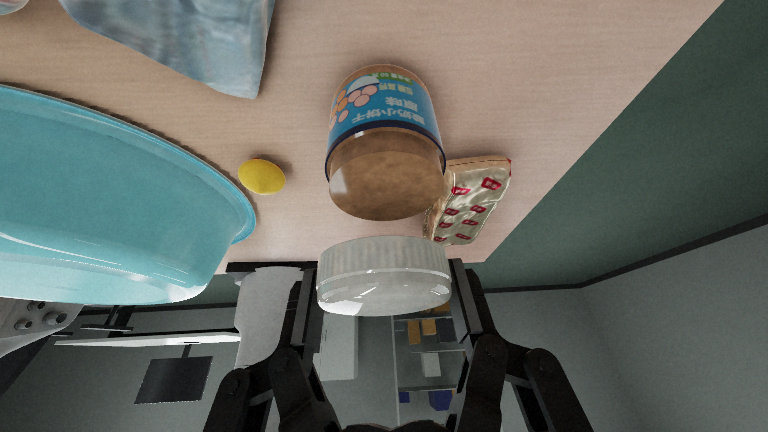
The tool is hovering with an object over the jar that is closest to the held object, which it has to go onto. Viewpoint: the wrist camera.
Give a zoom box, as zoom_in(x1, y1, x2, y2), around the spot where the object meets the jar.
zoom_in(250, 80, 490, 320)
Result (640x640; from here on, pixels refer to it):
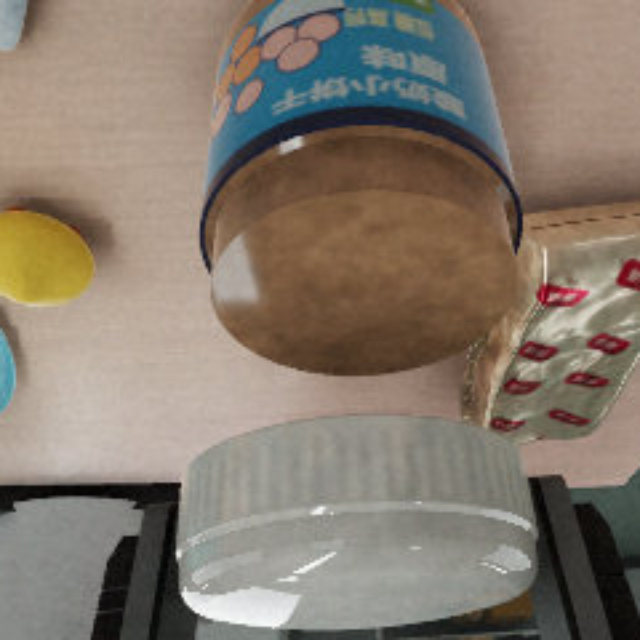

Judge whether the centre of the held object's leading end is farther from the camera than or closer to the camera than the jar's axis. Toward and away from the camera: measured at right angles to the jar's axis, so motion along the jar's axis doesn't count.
farther

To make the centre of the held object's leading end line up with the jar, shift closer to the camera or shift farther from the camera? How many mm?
closer, 21.8 mm

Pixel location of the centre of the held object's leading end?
[354, 482]

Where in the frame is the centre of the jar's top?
[364, 302]

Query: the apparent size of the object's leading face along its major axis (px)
340 px

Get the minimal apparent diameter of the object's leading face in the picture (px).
114 px

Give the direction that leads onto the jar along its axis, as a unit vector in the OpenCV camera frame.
[-0.05, -0.86, 0.51]

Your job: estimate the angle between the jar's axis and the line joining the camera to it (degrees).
54 degrees

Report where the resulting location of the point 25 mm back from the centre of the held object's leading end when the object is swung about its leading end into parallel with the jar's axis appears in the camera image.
[360, 608]

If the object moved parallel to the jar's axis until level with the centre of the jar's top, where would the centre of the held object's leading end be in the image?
[348, 358]
